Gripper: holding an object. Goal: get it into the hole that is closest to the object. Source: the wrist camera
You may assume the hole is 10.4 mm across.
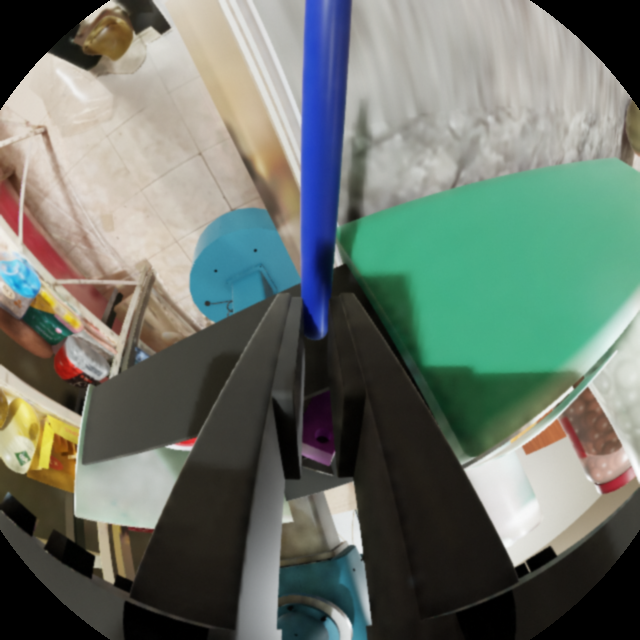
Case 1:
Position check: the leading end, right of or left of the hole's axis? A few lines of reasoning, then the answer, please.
Leading end at (314, 333), hole at (322, 435)
Gap along the axis ≈ 102.8 mm
Pushed straight in, it lands at (311, 438)
Its miss has a component of 11.2 px left
Scale that way ≈ 1.57 px/mm
Offset = 11.2 / 1.57 = 7.1 mm
So: left
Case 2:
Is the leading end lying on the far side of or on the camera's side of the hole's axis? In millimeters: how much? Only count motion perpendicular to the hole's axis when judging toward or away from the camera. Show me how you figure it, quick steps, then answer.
Leading end at (314, 333), hole at (322, 435)
Gap along the axis ≈ 102.8 mm
Pushed straight in, it lands at (311, 438)
Its miss has a component of 4.4 px towards the camera
Scale that way ≈ 1.44 px/mm
Offset = 4.4 / 1.44 = 3.1 mm
So: 3.1 mm to the camera's side
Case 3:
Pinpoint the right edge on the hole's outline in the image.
(331, 436)
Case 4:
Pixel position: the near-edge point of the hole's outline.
(322, 443)
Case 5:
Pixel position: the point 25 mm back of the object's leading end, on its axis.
(317, 266)
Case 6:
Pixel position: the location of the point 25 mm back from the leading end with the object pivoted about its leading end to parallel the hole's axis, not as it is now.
(317, 266)
